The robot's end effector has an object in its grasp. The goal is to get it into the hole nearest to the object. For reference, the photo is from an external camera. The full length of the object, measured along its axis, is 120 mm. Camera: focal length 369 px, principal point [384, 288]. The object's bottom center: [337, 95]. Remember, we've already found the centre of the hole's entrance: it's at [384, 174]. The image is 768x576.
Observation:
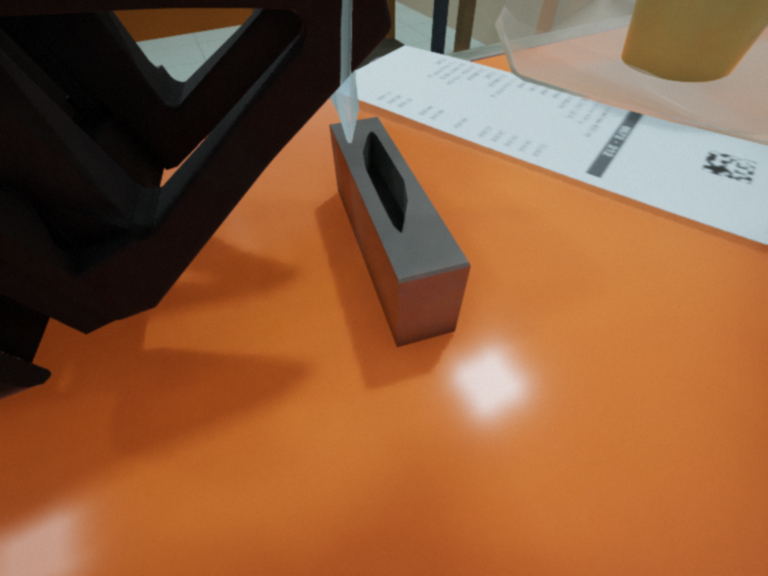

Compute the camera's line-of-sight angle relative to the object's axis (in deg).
67

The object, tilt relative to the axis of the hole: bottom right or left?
left

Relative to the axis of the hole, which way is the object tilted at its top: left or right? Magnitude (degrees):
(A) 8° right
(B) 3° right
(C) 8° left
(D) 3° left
B

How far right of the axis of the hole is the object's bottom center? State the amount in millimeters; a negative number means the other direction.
-11

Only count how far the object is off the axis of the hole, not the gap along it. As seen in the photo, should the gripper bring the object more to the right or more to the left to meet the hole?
It should bring it more to the right.

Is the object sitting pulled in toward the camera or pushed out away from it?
Pushed out away from the camera, 1 mm.

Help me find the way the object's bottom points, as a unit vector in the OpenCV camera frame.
[-0.03, 0.63, 0.77]

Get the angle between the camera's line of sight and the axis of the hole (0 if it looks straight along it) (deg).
57

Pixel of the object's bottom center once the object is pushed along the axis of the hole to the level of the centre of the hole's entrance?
[345, 174]
